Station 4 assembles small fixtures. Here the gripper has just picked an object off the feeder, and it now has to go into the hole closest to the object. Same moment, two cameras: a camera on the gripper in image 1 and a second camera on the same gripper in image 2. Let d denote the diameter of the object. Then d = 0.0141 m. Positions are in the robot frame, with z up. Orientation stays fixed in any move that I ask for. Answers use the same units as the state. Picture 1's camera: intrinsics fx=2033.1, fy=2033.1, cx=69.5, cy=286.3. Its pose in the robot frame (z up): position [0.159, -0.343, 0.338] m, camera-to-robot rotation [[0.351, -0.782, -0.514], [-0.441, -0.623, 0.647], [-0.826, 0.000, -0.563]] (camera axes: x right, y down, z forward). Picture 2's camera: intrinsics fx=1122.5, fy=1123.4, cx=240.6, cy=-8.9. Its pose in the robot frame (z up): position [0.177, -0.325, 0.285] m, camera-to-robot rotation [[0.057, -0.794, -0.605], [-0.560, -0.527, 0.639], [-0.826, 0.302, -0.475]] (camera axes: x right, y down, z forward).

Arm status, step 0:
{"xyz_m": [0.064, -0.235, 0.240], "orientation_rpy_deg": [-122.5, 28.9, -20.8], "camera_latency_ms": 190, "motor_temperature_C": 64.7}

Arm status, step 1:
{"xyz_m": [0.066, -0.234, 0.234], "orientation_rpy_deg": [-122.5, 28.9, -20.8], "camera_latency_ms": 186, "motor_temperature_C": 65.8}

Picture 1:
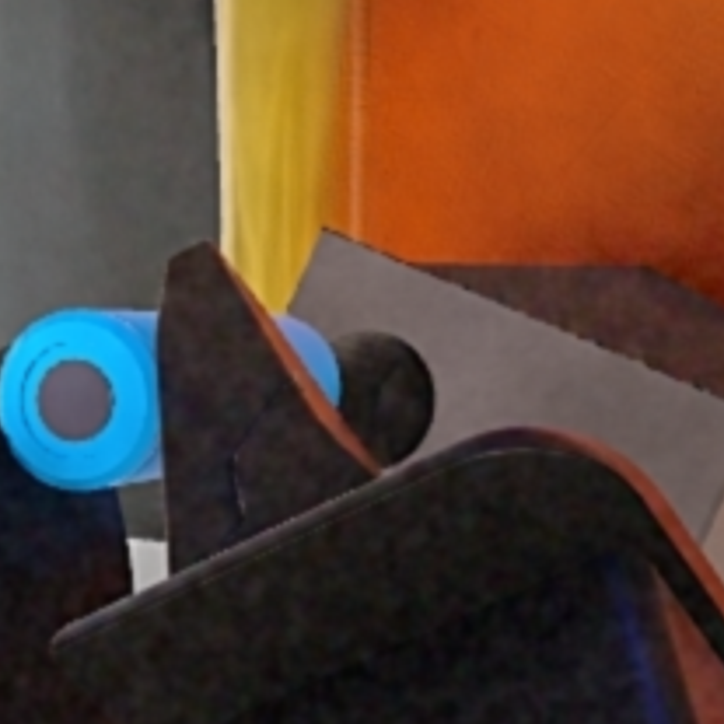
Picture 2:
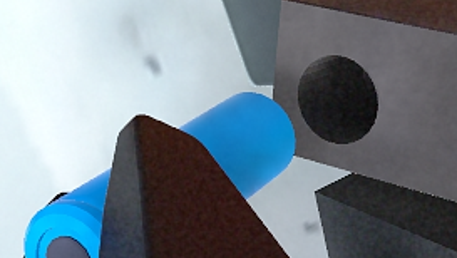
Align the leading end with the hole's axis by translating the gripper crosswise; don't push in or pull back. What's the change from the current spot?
[0.001, 0.000, 0.000]
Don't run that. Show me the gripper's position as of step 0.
[0.064, -0.235, 0.240]
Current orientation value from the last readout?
[-122.5, 28.9, -20.8]
